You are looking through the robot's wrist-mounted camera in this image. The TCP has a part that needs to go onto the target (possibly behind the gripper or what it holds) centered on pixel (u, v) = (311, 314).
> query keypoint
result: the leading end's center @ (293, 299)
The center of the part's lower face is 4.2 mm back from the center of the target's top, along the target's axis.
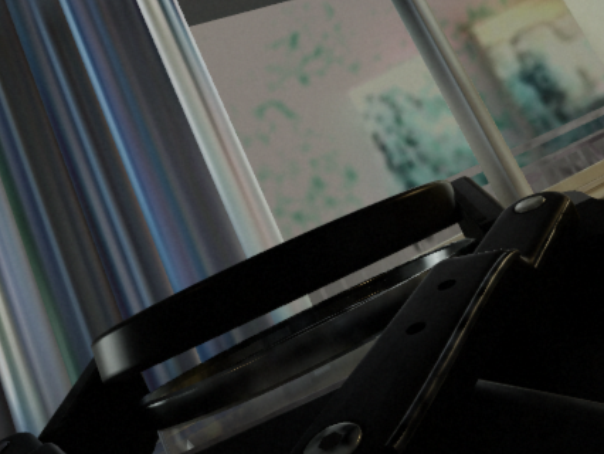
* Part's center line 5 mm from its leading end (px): (283, 277)
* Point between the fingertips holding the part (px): (300, 285)
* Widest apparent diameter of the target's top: 382 px
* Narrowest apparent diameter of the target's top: 22 px
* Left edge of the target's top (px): (136, 401)
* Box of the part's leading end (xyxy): [104, 217, 467, 388]
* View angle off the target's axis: 87.1°
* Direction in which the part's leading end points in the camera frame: [0.41, 0.87, -0.27]
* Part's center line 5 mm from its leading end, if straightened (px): (283, 277)
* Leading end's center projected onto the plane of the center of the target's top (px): (301, 318)
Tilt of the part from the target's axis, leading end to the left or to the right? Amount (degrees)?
Left, 0.8°
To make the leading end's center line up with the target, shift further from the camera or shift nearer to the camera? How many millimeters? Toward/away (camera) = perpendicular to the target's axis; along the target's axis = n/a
Unclear from this view: probably between 10.0 mm nearer and 13.0 mm further. I'd look again from closer, or from another side.
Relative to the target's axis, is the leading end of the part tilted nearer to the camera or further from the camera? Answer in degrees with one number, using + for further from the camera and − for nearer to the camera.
-0.9
